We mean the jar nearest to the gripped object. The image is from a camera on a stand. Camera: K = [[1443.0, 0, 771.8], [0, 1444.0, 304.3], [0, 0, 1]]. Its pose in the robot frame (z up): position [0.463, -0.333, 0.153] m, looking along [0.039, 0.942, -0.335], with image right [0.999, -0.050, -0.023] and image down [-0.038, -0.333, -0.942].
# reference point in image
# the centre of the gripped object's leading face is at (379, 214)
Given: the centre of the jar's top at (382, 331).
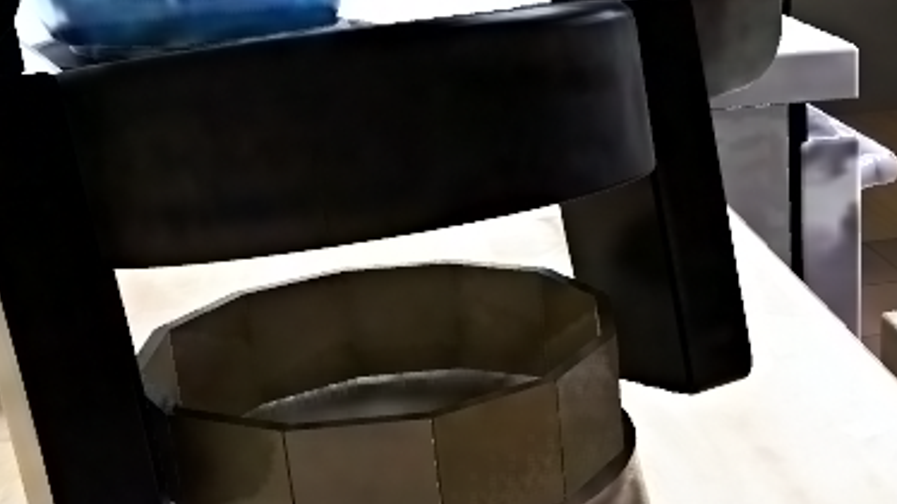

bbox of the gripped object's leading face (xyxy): [75, 165, 657, 281]
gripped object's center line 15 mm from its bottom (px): (345, 40)
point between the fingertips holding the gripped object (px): (422, 475)
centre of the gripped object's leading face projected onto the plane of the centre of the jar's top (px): (393, 338)
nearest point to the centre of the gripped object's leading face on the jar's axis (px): (367, 209)
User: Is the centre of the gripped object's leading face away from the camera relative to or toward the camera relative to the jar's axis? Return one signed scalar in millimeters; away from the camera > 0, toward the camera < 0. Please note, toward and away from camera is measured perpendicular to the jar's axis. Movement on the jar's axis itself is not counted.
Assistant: -2.1
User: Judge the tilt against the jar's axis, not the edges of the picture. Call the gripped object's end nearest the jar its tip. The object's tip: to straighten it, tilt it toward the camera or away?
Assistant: Away, by 8°.
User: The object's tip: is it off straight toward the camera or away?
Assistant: Toward, by 8°.
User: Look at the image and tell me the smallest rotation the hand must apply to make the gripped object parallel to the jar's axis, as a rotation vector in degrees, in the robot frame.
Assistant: [7, 6, 0]
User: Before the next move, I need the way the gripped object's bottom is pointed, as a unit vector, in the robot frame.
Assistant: [0.10, -0.13, -0.99]
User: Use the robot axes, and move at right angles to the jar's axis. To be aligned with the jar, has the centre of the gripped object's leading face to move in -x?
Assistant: yes
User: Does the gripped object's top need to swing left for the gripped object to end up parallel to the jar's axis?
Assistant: no
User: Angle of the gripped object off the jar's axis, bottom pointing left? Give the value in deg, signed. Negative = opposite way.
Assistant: -4
